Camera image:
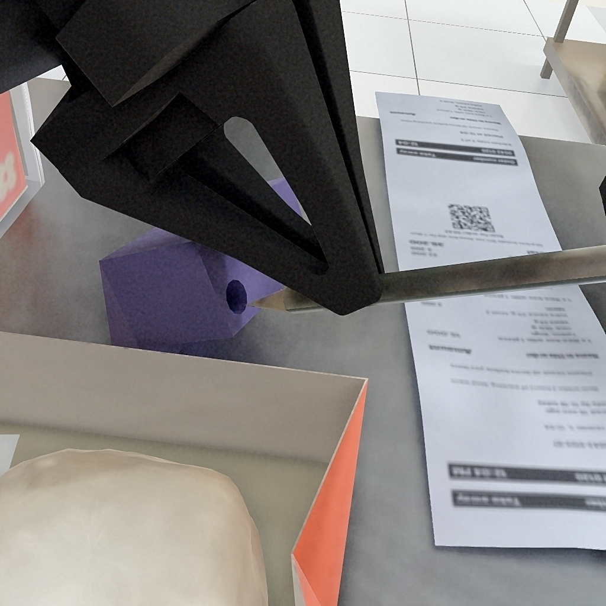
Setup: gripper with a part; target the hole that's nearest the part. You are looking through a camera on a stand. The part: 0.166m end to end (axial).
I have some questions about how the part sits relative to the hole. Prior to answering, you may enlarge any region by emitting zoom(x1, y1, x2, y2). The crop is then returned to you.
zoom(190, 260, 320, 390)
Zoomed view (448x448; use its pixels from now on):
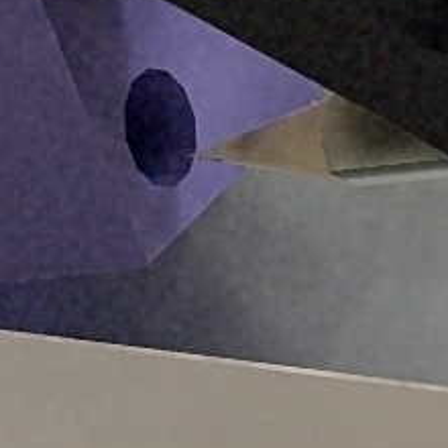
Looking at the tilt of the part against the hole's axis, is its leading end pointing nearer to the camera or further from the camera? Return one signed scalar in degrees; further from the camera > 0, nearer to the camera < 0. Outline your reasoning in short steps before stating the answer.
Leading end at (188, 156)
20 mm back along its center line: (384, 133)
If it were straight, that would be at (383, 128)
The difference has a component of 0.7 px further from the camera
At about 6.08 px/mm, that's 0.7 / 6.08 = 0.1 mm
Its back end leans asin(0.1 / 20) = 0° that way
Answer: 0
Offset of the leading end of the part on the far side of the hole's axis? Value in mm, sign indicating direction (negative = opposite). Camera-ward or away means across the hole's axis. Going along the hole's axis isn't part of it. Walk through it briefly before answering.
Leading end at (188, 156), hole at (161, 127)
Gap along the axis ≈ 1.1 mm
Pushed straight in, it lands at (178, 157)
Its miss has a component of 12.9 px further from the camera
Scale that way ≈ 6.71 px/mm
Offset = 12.9 / 6.71 = 1.9 mm
Answer: 1.9
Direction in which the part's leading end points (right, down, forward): [-0.86, 0.10, 0.50]
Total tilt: 1°
